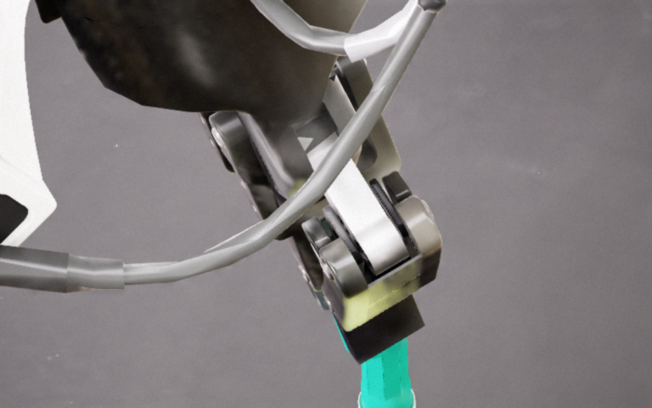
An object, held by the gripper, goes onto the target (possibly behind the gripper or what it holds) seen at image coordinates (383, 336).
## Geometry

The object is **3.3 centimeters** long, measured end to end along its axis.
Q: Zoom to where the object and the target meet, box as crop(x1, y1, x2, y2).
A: crop(330, 290, 440, 400)
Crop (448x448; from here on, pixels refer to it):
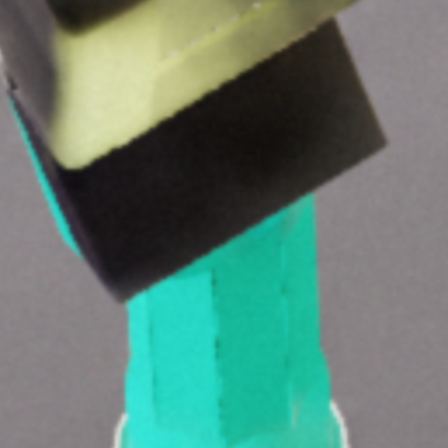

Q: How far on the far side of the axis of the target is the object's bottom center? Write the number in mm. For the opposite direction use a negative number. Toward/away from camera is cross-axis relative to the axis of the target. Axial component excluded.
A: -2.7

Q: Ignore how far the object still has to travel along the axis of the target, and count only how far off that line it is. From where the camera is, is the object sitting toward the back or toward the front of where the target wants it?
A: front
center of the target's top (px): (216, 187)
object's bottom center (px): (178, 179)
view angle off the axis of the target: 36 degrees
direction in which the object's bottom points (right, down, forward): [0.26, 0.61, 0.75]
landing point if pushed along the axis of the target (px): (180, 221)
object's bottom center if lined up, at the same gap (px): (214, 145)
